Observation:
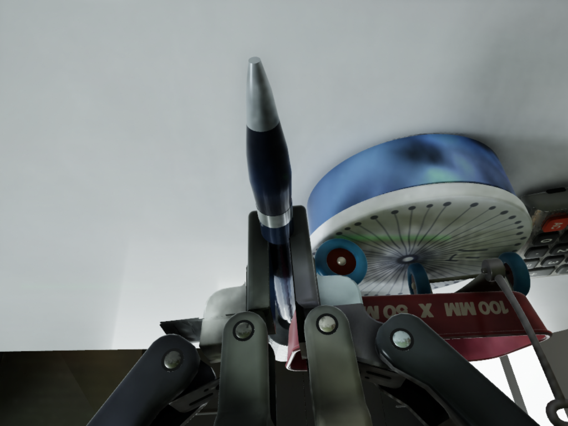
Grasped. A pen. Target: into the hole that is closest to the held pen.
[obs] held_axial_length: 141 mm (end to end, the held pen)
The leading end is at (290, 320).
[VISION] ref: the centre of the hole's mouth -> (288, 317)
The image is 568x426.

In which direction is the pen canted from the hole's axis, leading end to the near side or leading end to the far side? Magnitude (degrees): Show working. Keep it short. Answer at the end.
Leading end at (290, 320)
50 mm back along its center line: (283, 273)
If it were straight, that would be at (302, 281)
The difference has a component of 1.8 px to the far side
At about 2.38 px/mm, that's 1.8 / 2.38 = 0.8 mm
Its rear end leans asin(0.8 / 50) = 1° that way, so its leading end points to the near side
Answer: 1 degree to the near side

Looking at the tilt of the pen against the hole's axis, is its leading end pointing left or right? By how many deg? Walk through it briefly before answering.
Leading end at (290, 320)
50 mm back along its center line: (283, 273)
If it were straight, that would be at (302, 281)
The difference has a component of 20.1 px left
At about 2.58 px/mm, that's 20.1 / 2.58 = 7.8 mm
Its rear end leans asin(7.8 / 50) = 9° that way, so its leading end points right
Answer: 9 degrees right

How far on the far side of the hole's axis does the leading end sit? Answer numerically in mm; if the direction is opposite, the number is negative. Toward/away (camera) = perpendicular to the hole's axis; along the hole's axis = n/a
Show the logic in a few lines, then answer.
Leading end at (290, 320), hole at (288, 317)
Gap along the axis ≈ 6.3 mm
Pushed straight in, it lands at (288, 323)
Its miss has a component of 5.6 px to the near side
Scale that way ≈ 1.92 px/mm
Offset = 5.6 / 1.92 = 2.9 mm
Answer: -2.9
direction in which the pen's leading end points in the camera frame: [0.06, 0.59, 0.80]
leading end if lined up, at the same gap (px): (290, 313)
